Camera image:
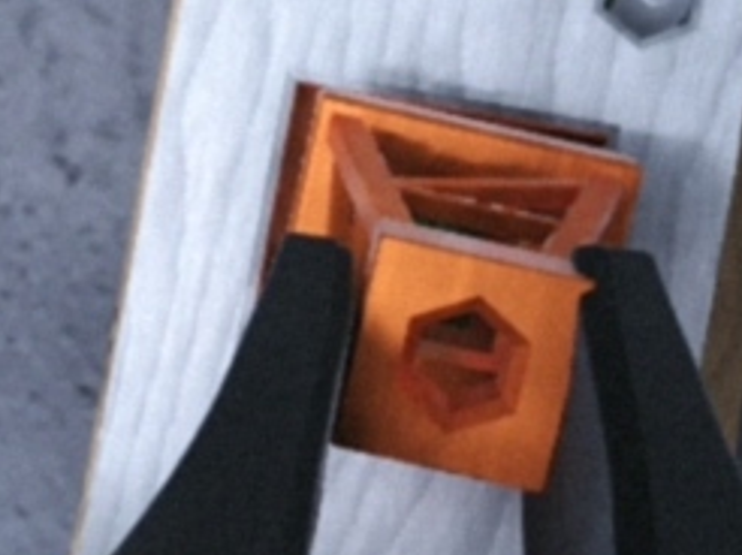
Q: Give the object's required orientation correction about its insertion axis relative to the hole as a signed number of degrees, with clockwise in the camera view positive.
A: -3°
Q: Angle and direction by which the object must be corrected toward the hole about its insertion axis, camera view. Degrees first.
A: 3° counterclockwise
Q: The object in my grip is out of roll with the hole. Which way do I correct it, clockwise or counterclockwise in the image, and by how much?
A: Counterclockwise, by 3°.
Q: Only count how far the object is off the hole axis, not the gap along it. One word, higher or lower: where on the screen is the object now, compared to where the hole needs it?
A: lower
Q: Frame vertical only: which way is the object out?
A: Toward the bottom
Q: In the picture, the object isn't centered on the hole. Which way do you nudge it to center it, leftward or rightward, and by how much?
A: Leftward, 1.7 mm
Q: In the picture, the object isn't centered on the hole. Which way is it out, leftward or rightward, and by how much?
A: Rightward, 1.7 mm
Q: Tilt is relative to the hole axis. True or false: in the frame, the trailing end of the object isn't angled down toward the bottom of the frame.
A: False
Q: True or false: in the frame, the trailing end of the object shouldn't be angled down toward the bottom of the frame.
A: True
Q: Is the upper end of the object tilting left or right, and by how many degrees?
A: Right, 3 degrees
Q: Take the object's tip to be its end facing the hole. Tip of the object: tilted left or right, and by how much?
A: Left by 3°
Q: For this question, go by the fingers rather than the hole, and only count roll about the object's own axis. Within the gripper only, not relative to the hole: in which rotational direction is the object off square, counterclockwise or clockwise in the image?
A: Clockwise
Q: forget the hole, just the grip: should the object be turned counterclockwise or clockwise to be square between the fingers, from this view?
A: counterclockwise
